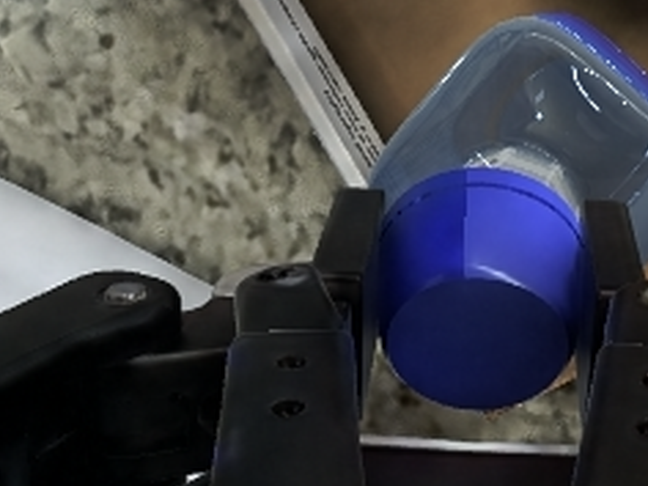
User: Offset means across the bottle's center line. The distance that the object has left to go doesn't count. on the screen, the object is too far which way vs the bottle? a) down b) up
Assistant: b
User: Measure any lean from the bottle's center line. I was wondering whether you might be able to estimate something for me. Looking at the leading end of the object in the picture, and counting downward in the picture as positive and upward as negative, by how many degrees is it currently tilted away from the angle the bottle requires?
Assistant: -27.3°
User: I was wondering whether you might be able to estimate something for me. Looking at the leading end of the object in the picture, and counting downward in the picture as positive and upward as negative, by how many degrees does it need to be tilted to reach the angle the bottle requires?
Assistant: +27.3°
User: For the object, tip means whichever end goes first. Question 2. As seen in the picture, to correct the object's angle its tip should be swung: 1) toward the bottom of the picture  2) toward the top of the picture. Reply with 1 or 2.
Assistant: 1
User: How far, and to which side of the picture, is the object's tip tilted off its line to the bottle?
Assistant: 6.2° to the left
